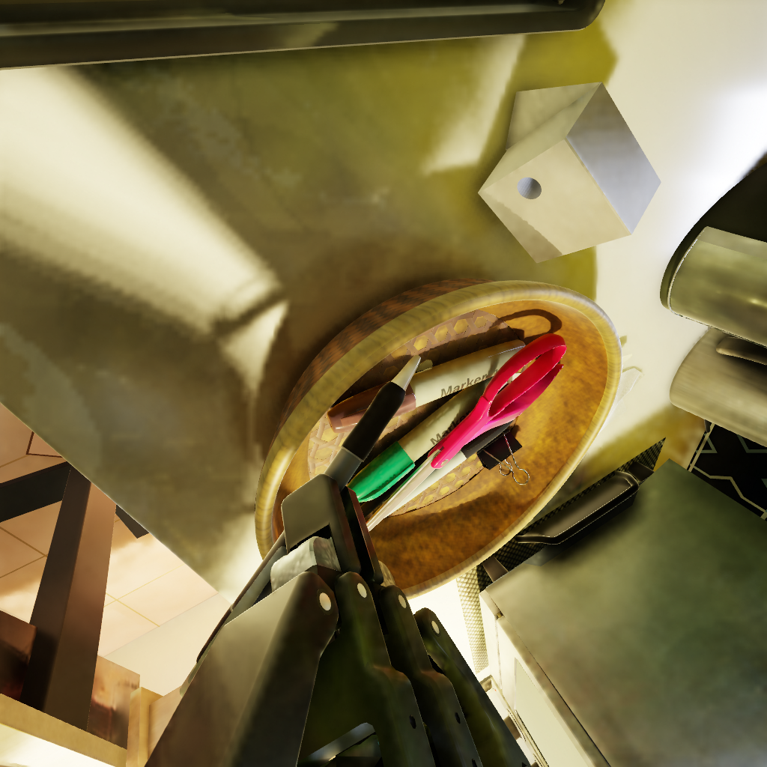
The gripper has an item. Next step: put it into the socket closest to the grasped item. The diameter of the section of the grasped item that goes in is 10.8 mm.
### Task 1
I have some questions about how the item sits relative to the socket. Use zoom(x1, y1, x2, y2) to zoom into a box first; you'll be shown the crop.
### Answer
zoom(300, 130, 700, 530)
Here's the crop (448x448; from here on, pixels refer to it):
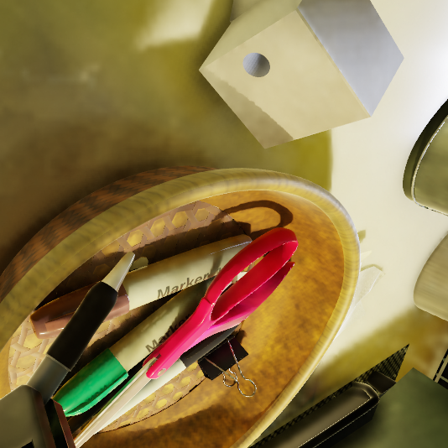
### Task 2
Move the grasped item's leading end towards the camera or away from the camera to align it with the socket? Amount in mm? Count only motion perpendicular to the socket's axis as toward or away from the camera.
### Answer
6.1 mm towards
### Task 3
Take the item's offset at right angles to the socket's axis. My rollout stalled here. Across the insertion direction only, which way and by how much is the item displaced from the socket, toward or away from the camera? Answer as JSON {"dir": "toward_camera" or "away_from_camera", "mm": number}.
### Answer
{"dir": "away_from_camera", "mm": 6.1}
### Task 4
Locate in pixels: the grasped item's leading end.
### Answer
(132, 253)
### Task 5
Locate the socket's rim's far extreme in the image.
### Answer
(249, 74)
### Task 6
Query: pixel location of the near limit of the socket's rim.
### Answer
(262, 55)
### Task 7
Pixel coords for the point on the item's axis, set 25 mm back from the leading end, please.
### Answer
(95, 307)
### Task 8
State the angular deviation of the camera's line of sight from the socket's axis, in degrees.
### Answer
46
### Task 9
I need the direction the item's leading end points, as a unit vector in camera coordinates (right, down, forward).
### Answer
[0.56, -0.80, 0.21]
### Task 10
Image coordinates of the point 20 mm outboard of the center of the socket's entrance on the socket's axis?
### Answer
(232, 101)
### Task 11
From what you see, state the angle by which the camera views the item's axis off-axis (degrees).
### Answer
72
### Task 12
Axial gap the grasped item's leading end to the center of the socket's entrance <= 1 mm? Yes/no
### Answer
No
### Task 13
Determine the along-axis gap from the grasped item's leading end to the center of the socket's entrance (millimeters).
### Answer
92.8
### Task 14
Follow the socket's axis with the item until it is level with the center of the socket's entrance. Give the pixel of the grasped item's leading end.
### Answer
(249, 75)
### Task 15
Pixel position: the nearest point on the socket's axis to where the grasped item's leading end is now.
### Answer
(135, 249)
